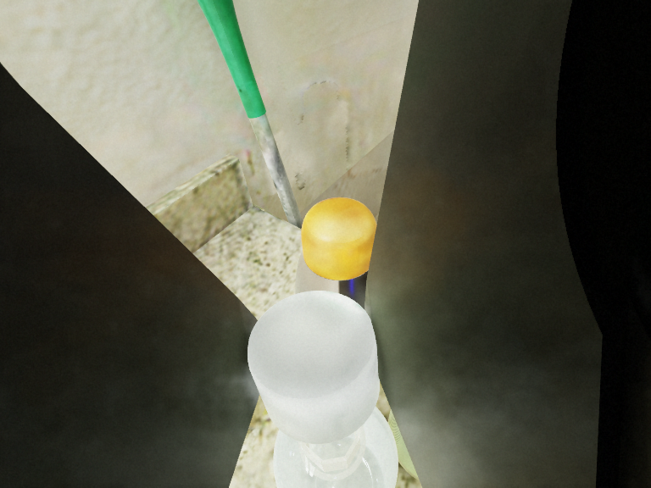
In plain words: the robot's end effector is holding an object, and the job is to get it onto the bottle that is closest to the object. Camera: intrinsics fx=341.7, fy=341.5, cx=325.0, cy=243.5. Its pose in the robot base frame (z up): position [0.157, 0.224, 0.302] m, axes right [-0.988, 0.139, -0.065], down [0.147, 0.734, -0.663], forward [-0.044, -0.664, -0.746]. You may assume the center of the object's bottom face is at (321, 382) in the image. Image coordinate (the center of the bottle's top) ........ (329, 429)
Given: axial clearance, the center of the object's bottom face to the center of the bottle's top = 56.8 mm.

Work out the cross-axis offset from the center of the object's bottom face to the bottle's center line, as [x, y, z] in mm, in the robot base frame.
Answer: [0.7, -2.8, 0.0]
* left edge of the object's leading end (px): (264, 385)
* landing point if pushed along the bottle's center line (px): (332, 437)
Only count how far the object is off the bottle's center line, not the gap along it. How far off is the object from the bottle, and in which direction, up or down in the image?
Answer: 2.7 mm down
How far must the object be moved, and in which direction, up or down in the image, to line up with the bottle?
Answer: 2.7 mm up
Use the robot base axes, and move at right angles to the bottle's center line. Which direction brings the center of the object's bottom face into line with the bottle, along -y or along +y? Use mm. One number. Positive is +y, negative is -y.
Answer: -2.8
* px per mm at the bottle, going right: 2.6
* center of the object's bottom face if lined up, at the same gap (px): (317, 371)
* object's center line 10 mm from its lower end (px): (315, 359)
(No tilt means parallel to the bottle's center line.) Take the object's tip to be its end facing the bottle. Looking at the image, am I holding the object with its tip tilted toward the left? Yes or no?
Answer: No
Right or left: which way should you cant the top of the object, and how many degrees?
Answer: Right, 3 degrees
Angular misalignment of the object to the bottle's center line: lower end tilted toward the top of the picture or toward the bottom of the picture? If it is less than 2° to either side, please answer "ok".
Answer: down
